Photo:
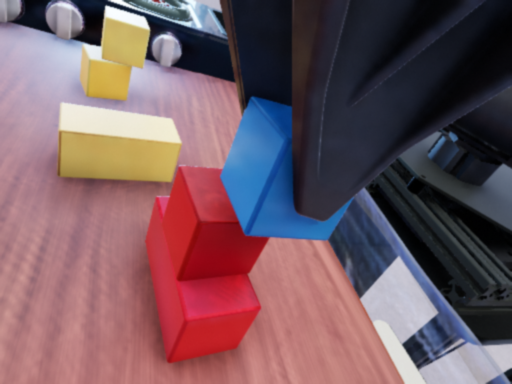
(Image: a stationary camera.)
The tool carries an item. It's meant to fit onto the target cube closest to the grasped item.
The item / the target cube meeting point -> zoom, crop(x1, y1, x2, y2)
crop(90, 84, 390, 384)
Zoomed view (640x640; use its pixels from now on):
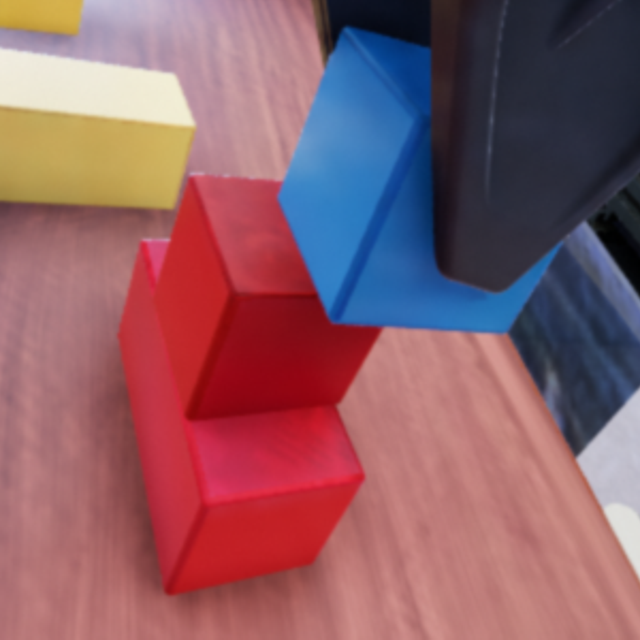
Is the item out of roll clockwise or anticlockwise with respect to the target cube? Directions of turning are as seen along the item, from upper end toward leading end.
Clockwise
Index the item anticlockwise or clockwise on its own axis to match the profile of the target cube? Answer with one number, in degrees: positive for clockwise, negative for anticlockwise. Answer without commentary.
-5
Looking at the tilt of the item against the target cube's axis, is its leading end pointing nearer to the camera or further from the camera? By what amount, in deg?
5 degrees nearer
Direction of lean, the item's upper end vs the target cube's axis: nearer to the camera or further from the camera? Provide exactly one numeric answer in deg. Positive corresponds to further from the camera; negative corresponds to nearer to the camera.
5
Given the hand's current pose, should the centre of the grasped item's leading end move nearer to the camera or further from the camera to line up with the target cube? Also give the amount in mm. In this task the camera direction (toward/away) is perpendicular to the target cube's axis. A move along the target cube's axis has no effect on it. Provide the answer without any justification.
8 mm further
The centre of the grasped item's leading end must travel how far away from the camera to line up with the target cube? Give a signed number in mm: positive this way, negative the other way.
8
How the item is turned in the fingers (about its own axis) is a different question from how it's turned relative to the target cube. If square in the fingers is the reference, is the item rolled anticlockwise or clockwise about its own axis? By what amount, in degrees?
6 degrees clockwise
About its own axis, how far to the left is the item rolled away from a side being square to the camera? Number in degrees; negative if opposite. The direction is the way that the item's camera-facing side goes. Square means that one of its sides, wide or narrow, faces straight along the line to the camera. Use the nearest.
-35
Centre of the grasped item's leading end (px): (385, 265)
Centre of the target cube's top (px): (296, 231)
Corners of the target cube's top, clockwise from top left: (186, 170), (344, 183), (409, 294), (230, 296)
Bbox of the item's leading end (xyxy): [273, 198, 507, 337]
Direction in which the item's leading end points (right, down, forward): [-0.35, 0.81, 0.47]
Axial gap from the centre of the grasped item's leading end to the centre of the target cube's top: 7 mm
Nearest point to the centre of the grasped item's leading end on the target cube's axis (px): (308, 200)
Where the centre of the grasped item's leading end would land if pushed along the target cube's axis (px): (369, 296)
